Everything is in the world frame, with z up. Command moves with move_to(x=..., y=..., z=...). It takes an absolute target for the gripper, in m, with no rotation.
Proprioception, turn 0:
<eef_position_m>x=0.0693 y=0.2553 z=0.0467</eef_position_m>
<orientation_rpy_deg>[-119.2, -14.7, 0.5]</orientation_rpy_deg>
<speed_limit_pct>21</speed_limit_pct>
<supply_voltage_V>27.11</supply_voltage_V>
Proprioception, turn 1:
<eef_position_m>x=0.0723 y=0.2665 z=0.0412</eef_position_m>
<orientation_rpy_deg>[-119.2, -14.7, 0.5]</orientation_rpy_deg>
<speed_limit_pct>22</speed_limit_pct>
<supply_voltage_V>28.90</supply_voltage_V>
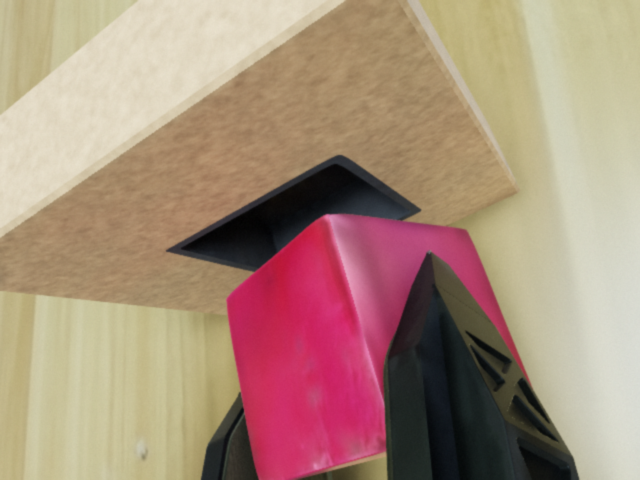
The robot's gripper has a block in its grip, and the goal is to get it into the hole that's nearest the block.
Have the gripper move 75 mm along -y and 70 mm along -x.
move_to(x=0.0023, y=0.1915, z=0.0412)

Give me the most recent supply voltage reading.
28.90 V
